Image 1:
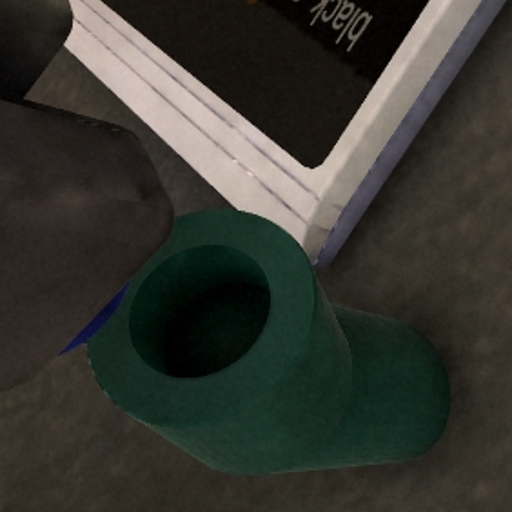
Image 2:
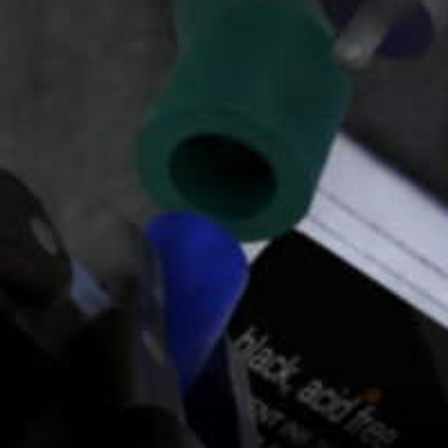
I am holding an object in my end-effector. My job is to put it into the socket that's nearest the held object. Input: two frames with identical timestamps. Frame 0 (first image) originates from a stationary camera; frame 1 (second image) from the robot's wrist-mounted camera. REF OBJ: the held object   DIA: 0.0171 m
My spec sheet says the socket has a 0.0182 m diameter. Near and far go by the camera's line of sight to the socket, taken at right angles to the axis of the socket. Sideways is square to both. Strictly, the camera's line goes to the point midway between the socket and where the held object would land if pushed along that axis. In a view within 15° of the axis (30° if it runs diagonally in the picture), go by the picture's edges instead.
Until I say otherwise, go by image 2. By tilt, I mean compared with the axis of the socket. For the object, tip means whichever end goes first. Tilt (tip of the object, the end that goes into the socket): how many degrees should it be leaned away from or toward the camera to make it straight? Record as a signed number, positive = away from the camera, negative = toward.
-4°

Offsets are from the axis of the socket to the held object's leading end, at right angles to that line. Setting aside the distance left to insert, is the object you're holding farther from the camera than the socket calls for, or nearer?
Nearer

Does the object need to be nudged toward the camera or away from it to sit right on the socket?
Away from it

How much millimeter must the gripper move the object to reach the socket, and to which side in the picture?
0.8 mm to the left

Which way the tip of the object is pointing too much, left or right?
It points too much to the right.
